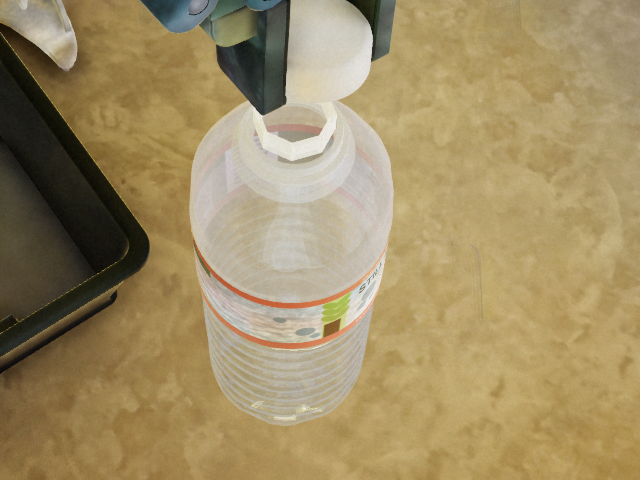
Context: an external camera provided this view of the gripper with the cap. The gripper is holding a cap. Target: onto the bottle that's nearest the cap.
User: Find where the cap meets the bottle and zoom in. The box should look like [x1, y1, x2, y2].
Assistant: [200, 0, 430, 230]
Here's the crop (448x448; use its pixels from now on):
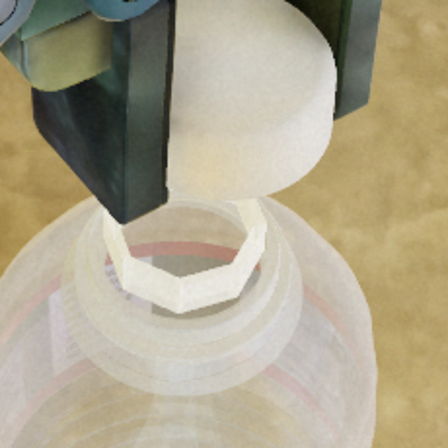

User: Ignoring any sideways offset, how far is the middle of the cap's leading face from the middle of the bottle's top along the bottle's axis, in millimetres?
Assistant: 31.1 mm

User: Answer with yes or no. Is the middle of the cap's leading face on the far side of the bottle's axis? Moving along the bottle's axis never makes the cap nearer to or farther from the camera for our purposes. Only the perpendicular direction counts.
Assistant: no

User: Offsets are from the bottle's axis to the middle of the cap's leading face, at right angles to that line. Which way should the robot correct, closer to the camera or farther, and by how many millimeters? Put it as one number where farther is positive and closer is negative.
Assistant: +4.4 mm

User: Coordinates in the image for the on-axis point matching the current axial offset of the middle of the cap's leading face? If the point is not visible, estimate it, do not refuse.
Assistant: [189, 88]

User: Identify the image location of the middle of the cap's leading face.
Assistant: [223, 118]

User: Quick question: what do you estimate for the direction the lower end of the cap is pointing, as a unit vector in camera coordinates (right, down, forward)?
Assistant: [-0.05, 0.56, 0.83]

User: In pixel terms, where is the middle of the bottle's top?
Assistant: [185, 217]

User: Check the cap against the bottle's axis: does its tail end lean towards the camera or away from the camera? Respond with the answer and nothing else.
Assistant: away

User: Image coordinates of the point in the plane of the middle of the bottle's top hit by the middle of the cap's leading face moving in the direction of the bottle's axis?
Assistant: [216, 245]
